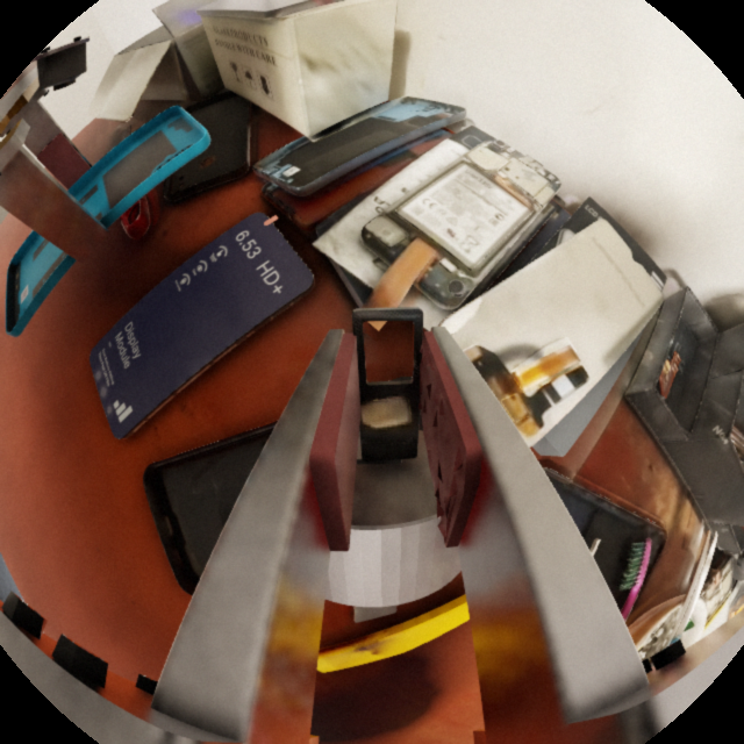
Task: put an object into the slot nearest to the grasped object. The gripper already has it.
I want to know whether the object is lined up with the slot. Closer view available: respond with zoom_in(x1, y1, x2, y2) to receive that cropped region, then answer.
zoom_in(250, 250, 500, 500)
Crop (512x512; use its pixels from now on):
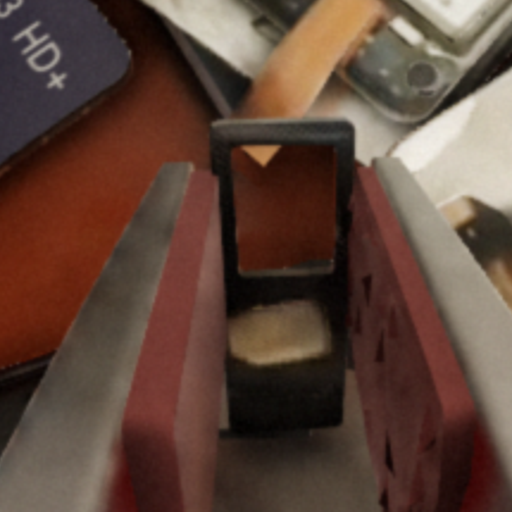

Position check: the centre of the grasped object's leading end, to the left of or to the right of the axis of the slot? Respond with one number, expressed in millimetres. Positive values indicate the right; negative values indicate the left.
5.2

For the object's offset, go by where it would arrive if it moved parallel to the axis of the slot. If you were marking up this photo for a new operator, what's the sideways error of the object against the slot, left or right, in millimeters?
Right, 5.2 mm
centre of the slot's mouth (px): (249, 433)

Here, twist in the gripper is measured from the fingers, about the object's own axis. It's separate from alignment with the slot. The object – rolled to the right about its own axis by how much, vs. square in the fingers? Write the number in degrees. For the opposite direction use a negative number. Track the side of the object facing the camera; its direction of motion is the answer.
0.8
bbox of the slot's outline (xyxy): [188, 427, 311, 439]
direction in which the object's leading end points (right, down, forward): [0.05, 0.88, 0.47]
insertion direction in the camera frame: [0.02, 0.99, 0.17]
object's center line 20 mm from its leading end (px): (283, 312)

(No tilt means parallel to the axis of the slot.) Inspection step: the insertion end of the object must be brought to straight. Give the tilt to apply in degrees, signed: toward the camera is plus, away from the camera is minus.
18.8°
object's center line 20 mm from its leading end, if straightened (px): (285, 292)
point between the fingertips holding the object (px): (283, 249)
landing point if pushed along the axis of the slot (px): (286, 435)
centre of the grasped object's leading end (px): (286, 428)
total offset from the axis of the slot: 5.2 mm
